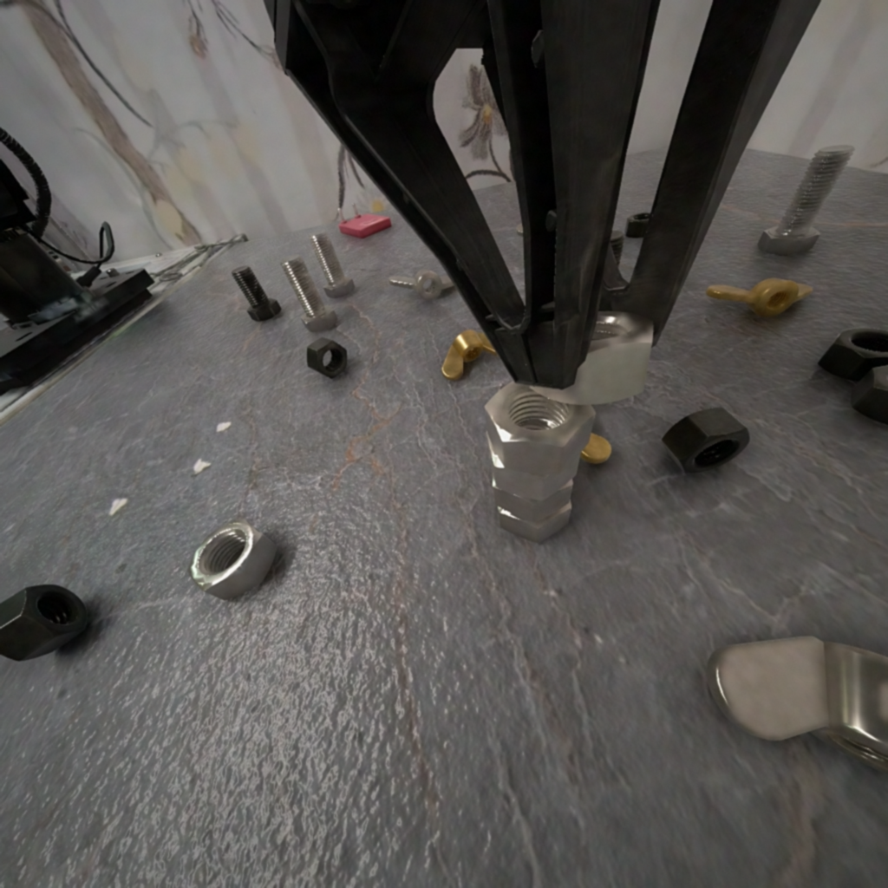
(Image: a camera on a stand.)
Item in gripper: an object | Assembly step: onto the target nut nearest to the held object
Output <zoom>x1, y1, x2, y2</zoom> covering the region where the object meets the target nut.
<zoom>360, 260, 750, 650</zoom>
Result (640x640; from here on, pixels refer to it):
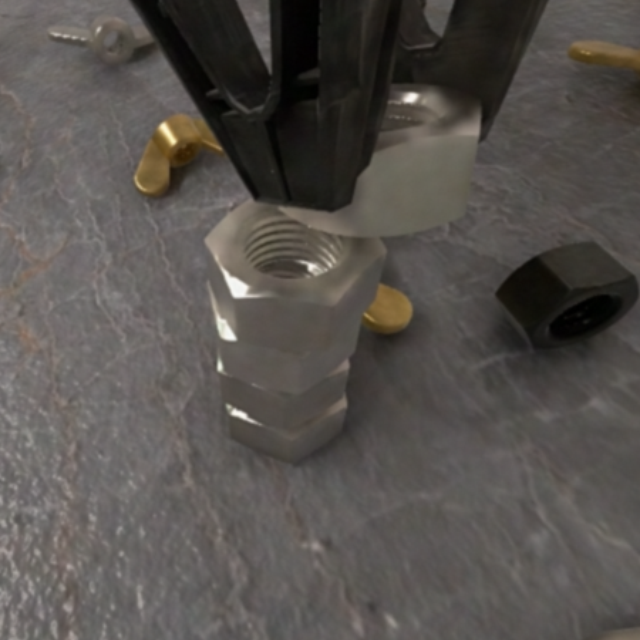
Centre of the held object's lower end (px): (370, 199)
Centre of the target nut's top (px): (291, 237)
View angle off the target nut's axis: 47.9°
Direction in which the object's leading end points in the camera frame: [0.18, 0.81, 0.56]
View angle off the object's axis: 64.2°
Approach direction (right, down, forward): [0.18, 0.66, 0.73]
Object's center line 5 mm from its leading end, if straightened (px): (375, 170)
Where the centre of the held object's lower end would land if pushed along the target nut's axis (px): (367, 218)
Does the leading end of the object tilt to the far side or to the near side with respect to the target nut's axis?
Near side
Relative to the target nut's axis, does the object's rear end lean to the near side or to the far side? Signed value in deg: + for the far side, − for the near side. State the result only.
12.4
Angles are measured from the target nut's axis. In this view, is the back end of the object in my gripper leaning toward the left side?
Yes
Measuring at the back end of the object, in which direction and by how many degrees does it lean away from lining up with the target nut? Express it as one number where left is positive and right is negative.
+4.6°
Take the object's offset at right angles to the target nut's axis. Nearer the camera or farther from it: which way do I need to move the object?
Nearer the camera.
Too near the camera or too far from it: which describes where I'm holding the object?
Too far from it.
